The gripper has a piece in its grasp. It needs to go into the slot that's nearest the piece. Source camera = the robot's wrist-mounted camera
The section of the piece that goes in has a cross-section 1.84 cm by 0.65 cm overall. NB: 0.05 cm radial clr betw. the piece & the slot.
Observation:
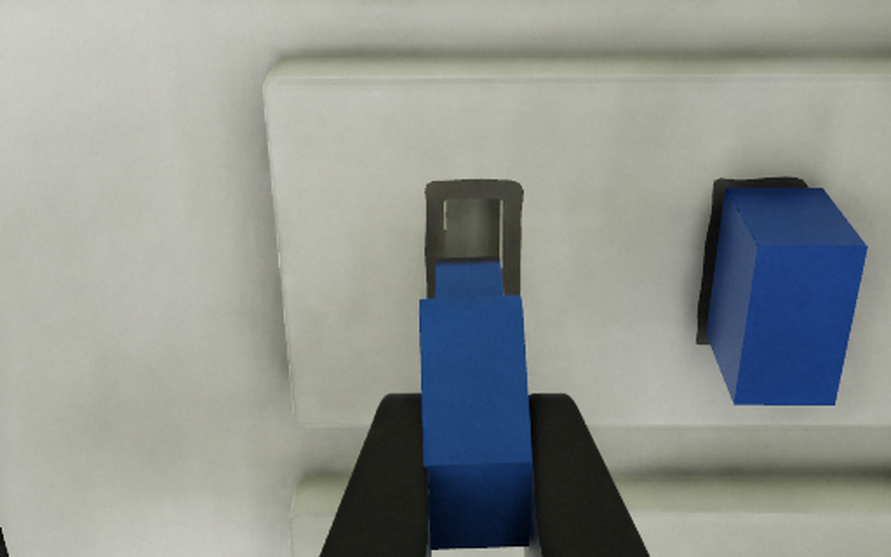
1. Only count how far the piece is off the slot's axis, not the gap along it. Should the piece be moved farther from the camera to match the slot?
Yes
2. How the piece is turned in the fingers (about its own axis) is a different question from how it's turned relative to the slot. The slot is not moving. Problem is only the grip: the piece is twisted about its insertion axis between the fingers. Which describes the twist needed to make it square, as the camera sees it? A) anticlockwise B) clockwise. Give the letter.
B
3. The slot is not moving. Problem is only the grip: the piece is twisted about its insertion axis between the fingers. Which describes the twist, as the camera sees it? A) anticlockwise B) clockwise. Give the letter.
A
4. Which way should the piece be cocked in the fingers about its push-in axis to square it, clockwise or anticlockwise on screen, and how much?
clockwise, 1.5°
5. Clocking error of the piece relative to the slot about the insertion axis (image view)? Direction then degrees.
CCW 1.9 deg
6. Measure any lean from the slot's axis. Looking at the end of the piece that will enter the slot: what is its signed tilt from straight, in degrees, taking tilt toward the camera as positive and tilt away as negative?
3.4°
